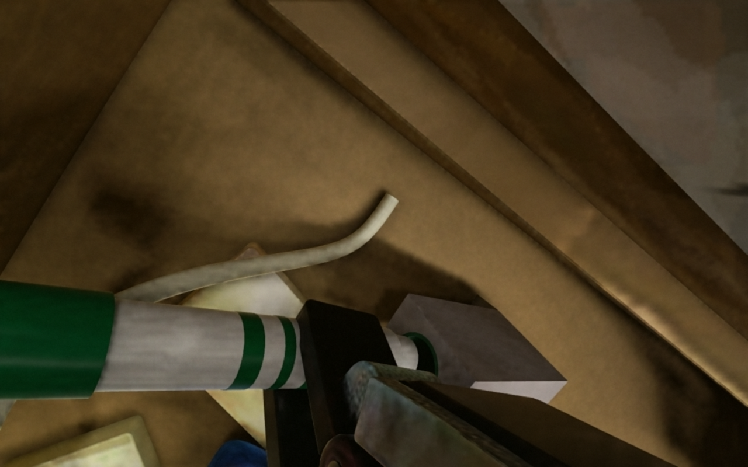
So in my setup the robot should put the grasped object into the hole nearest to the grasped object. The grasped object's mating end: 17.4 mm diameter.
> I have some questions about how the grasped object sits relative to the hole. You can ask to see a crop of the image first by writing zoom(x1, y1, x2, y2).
zoom(210, 157, 520, 467)
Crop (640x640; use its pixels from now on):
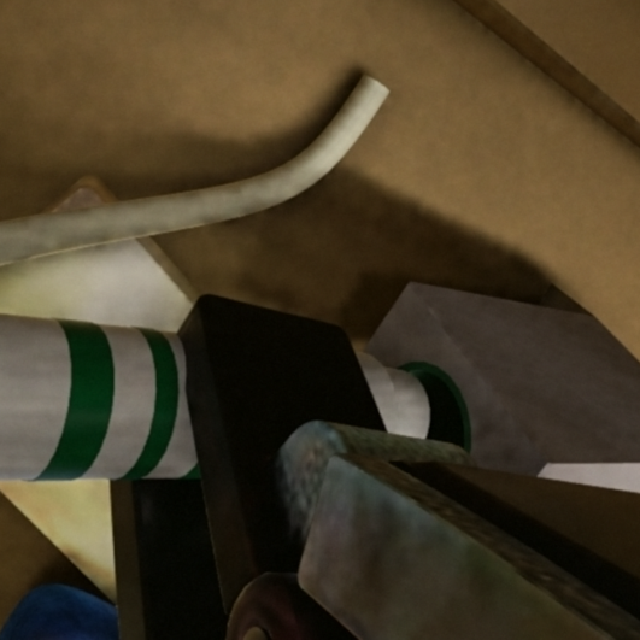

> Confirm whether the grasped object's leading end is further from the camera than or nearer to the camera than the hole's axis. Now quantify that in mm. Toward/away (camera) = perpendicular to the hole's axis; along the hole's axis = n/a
1.5 mm further

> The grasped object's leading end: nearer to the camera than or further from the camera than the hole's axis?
Further

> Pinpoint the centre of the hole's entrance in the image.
[416, 434]

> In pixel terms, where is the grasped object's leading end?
[398, 414]

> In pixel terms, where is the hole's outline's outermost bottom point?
[415, 501]

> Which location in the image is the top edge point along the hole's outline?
[416, 369]

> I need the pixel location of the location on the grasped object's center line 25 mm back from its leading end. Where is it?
[266, 408]

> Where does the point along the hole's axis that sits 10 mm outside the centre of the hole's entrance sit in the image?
[368, 432]

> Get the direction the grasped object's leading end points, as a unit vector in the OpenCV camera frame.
[0.75, 0.22, 0.63]

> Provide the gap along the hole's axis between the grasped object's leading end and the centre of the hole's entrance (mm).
2.4

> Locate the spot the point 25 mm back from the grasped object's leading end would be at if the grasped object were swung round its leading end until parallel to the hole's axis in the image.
[267, 408]

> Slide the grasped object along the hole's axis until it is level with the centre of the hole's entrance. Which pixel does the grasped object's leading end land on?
[409, 414]
